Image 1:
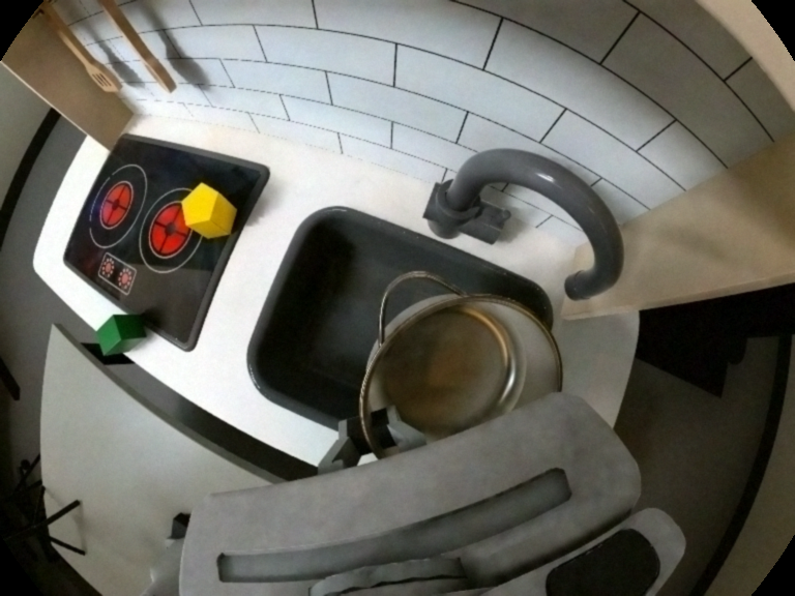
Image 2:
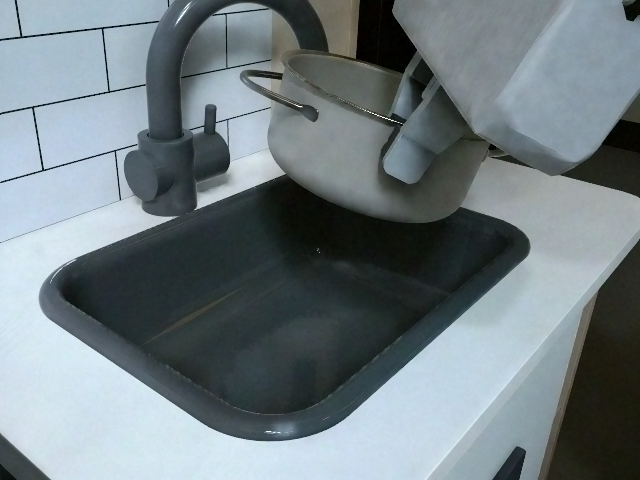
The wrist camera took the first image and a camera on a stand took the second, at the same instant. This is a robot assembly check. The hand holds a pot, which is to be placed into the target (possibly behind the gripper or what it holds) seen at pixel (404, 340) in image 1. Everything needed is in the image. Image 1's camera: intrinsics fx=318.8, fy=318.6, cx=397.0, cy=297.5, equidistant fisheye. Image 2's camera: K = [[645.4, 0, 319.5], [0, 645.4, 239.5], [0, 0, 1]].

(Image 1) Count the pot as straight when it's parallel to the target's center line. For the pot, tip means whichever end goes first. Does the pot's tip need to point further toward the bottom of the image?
Yes
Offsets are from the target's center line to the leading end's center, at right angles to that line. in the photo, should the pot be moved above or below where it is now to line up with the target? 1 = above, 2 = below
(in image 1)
1
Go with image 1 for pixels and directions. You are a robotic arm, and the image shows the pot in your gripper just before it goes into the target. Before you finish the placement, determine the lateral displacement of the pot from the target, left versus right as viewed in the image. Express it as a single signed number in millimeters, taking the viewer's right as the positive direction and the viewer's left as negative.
+26.7 mm
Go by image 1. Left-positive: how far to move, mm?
26.7 mm
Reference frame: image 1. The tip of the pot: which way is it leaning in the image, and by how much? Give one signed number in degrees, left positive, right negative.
5°
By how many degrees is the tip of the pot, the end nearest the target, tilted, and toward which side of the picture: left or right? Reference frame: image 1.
5° to the left
